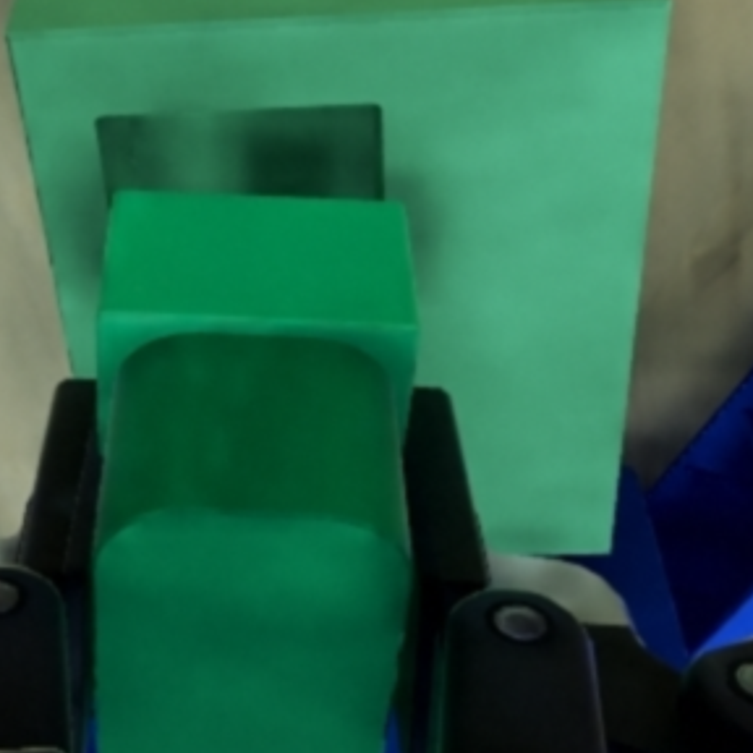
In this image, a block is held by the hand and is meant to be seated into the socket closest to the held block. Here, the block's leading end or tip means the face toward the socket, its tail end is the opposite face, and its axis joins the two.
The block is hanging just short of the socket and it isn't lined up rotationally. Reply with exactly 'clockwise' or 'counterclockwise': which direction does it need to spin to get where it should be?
counterclockwise
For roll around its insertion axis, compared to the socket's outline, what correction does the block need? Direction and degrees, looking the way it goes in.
Counterclockwise 6°
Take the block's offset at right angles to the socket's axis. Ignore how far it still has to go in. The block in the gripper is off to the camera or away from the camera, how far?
To the camera, 1.7 mm.
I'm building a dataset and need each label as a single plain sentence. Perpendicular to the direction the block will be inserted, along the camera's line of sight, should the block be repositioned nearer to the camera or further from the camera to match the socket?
It should be repositioned further from the camera.
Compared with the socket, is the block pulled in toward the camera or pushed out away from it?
Pulled in
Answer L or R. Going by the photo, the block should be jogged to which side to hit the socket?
R
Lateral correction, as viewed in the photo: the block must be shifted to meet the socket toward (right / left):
Right
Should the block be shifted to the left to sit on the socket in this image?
No
